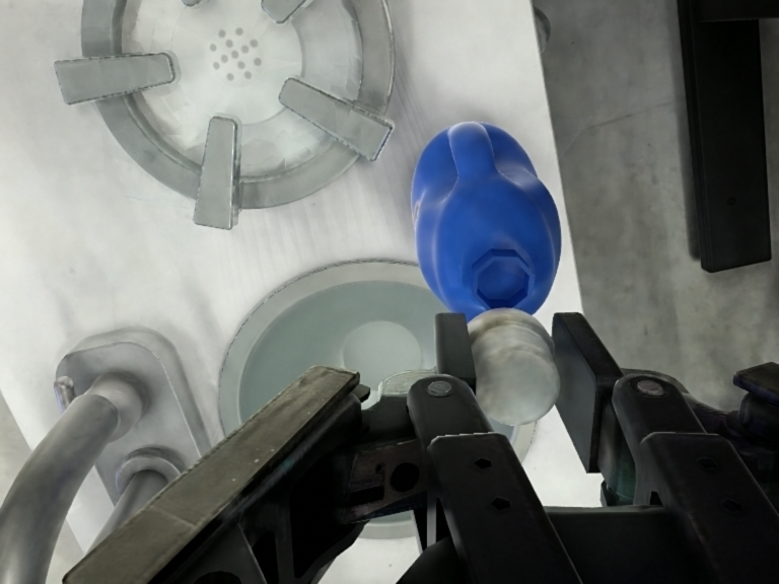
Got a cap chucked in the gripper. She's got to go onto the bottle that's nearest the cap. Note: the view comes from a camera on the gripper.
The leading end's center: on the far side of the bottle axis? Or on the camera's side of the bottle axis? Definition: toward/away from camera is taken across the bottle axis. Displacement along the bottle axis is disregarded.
far side

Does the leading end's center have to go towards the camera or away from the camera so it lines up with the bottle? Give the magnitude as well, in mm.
1.8 mm towards

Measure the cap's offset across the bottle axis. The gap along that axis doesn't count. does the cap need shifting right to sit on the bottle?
yes

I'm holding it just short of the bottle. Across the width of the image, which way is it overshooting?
To the left.

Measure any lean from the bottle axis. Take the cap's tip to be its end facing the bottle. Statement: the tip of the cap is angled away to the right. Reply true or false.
false

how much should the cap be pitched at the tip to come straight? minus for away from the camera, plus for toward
+7°

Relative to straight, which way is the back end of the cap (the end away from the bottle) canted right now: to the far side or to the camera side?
Camera side
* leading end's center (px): (502, 353)
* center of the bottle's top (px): (503, 285)
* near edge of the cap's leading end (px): (488, 309)
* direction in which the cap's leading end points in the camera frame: [0.02, -0.23, 0.97]
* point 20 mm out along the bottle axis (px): (512, 310)
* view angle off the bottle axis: 22 degrees
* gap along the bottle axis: 40.5 mm
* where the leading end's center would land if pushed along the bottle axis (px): (486, 296)
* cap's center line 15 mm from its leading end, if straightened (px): (510, 381)
